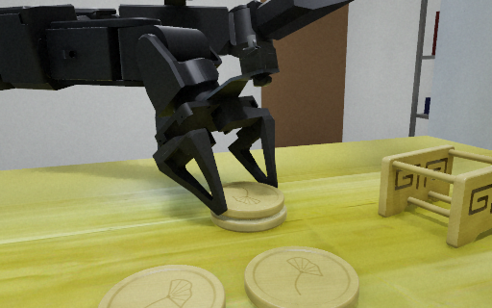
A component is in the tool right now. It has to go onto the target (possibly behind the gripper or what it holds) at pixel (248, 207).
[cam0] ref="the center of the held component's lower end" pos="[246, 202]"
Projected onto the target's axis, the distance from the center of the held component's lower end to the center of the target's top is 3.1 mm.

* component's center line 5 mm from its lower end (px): [246, 198]
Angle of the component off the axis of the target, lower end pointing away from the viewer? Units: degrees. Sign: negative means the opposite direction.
2
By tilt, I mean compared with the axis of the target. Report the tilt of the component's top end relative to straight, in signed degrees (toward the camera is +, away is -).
+2°
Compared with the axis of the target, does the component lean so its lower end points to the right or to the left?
left
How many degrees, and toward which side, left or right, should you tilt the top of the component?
3 degrees, left
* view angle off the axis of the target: 67°
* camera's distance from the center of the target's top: 35.3 cm
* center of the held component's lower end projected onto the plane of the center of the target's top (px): [246, 205]
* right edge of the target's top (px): [286, 206]
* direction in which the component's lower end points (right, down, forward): [-0.03, 0.96, 0.28]
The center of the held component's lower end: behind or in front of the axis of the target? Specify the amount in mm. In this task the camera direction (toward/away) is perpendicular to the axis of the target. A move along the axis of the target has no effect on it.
Hard to tell from this view: somewhere between 2 mm in front and 9 mm behind. I'd look again from closer, or from another side.
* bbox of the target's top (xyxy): [210, 194, 286, 223]
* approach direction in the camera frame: [0.02, 0.97, 0.24]
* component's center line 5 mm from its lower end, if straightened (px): [246, 198]
